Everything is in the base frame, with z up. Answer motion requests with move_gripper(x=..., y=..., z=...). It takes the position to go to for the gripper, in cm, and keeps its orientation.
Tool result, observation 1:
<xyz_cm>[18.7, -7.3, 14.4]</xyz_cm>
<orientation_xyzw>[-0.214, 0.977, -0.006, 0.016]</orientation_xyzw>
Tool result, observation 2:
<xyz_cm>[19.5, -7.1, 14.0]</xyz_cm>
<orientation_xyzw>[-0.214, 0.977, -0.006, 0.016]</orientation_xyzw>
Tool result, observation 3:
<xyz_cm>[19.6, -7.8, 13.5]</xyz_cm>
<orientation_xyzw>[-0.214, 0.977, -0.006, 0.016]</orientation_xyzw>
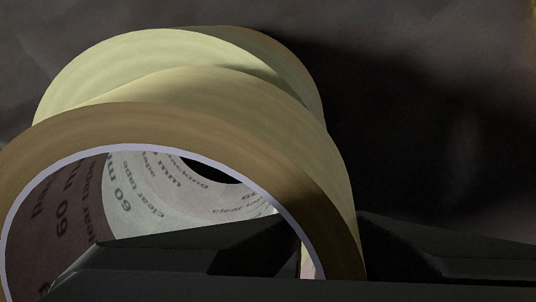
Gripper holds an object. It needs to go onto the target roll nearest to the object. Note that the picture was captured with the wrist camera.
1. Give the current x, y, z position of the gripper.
[19.6, -7.8, 13.5]

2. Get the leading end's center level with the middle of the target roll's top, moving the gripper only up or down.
move_gripper(x=19.6, y=-7.8, z=12.7)
